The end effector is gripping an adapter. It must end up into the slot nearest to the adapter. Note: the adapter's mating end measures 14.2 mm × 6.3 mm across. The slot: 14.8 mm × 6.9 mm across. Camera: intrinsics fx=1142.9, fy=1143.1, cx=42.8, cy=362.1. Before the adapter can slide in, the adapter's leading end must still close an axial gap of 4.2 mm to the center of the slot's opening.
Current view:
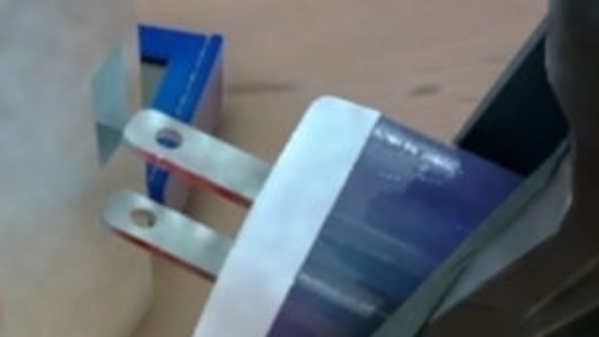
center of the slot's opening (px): (110, 108)
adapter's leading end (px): (117, 166)
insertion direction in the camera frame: [-0.85, -0.39, 0.36]
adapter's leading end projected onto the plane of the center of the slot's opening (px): (85, 154)
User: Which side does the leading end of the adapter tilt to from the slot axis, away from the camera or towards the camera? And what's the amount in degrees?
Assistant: towards, 11 degrees
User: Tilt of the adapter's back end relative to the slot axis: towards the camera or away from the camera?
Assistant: away
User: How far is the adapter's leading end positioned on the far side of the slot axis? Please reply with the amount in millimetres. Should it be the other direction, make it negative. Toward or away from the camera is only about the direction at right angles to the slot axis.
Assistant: -2.5
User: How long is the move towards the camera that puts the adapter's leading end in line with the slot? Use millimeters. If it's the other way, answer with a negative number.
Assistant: -2.5
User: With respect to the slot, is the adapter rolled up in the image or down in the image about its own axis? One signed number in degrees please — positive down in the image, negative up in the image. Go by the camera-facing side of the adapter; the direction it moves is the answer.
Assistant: -10
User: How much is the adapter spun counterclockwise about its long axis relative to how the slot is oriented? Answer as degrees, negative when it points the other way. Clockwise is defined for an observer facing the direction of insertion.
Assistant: -10
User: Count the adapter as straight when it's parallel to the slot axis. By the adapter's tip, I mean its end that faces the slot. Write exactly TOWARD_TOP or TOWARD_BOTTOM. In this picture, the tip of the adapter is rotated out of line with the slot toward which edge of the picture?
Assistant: TOWARD_TOP
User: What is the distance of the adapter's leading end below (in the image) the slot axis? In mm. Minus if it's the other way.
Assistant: 5.9
